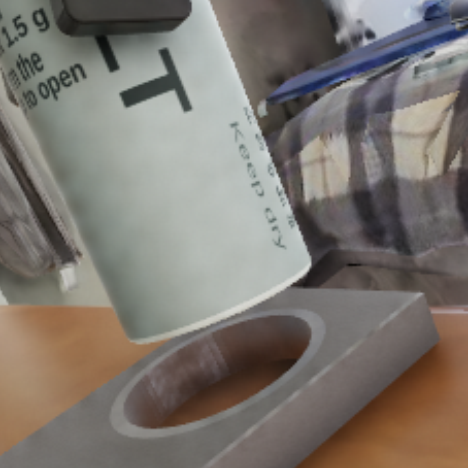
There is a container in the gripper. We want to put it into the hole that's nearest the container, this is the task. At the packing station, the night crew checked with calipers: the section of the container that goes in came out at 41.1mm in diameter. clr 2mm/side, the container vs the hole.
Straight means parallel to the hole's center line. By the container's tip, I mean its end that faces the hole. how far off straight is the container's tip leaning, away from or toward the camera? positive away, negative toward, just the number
-9°
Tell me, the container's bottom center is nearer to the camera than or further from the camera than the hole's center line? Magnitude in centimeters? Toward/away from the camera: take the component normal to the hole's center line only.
0.7 cm nearer
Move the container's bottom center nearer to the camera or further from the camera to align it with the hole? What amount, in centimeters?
0.7 cm further
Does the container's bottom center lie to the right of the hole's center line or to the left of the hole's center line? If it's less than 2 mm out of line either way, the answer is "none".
right
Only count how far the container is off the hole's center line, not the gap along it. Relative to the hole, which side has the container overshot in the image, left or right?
Right
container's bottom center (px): [221, 302]
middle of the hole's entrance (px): [216, 367]
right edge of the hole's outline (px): [308, 323]
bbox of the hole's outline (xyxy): [123, 315, 311, 428]
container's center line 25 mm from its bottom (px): [171, 188]
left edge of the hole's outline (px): [123, 412]
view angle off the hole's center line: 68 degrees
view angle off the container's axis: 81 degrees
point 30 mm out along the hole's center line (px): [157, 246]
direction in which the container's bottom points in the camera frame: [0.37, 0.90, 0.23]
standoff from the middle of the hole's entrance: 1.5 cm
